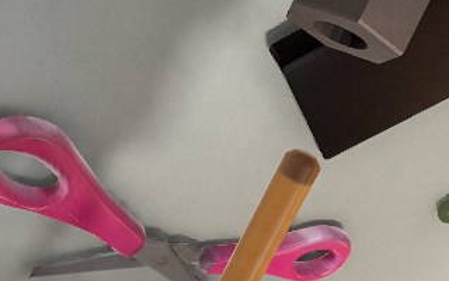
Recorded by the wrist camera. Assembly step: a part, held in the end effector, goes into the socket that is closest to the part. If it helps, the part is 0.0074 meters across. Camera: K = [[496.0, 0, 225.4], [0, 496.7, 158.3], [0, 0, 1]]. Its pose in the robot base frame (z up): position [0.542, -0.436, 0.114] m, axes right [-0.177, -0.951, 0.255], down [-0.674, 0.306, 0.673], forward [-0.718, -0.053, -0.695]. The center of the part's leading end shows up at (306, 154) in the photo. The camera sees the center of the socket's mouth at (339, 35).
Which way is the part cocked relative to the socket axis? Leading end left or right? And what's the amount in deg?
Right, 1°
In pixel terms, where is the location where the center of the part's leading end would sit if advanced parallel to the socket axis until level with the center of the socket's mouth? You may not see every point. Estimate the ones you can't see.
(361, 42)
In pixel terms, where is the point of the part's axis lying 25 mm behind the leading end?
(250, 260)
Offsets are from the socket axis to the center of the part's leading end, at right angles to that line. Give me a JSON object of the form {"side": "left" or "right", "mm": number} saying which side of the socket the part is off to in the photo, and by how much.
{"side": "right", "mm": 4.2}
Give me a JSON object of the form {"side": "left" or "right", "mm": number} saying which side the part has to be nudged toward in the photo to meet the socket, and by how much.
{"side": "left", "mm": 4.2}
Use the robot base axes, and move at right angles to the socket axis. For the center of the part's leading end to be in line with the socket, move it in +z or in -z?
-z
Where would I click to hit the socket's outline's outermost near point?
(343, 27)
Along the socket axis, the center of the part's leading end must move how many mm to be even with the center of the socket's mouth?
23.0 mm
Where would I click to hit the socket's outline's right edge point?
(368, 48)
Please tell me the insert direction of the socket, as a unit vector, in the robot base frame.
[0.57, -0.69, -0.45]
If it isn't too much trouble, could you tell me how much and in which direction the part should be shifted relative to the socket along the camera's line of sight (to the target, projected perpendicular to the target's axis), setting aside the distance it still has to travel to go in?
2.0 mm away from the camera
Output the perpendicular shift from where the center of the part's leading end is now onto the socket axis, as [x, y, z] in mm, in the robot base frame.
[0.1, 2.6, -3.9]
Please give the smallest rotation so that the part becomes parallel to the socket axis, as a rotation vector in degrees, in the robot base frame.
[6, 11, -8]
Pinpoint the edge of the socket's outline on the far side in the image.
(337, 42)
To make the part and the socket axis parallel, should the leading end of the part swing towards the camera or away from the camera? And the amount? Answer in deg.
Away, 15°
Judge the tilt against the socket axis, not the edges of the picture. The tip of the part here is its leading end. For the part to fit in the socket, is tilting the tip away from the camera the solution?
Yes
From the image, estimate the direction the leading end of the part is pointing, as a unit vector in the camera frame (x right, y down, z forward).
[0.40, -0.86, -0.31]
